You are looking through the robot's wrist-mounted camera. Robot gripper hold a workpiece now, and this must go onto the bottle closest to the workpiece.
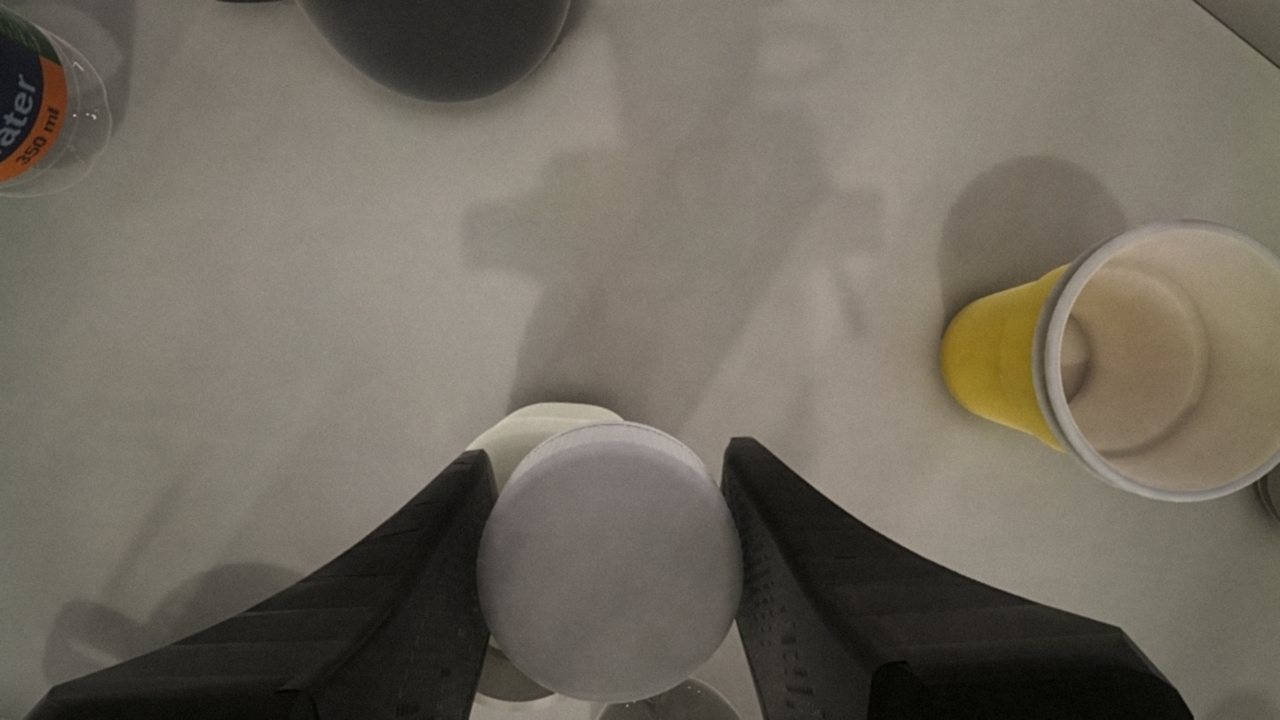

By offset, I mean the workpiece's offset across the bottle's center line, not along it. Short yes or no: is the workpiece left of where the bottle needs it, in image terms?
No
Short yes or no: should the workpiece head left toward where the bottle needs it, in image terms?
Yes
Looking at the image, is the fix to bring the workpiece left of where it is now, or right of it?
The fix is to bring it left.
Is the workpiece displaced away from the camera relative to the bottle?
No
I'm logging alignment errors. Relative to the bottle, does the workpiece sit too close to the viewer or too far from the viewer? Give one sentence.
It sits too close to the viewer.
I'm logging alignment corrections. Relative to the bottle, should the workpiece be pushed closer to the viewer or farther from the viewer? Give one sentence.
It should be pushed farther from the viewer.
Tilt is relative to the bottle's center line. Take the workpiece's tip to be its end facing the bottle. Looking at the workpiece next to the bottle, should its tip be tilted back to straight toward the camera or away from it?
Its tip should be tilted back away from the camera.
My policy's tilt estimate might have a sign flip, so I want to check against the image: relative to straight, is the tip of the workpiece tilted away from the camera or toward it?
The tip is tilted toward the camera.
